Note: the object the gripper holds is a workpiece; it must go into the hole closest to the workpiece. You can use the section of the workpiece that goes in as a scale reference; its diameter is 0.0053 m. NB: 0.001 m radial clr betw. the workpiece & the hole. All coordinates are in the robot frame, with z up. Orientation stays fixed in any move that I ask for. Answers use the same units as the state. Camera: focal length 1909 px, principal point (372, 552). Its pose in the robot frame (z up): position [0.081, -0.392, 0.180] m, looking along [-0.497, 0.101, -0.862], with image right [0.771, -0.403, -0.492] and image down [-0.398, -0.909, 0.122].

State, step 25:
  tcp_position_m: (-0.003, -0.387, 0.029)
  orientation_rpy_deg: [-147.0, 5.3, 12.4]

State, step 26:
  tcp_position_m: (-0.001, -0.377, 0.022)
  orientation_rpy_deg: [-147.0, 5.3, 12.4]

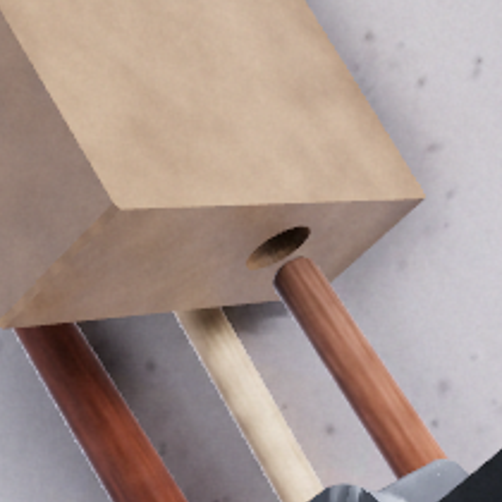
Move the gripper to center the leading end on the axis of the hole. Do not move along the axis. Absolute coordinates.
(-0.001, -0.377, 0.022)
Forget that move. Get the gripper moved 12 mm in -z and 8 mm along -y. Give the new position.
(-0.001, -0.385, 0.010)
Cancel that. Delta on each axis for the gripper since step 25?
(0.002, 0.010, -0.007)
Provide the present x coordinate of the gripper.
-0.001 m
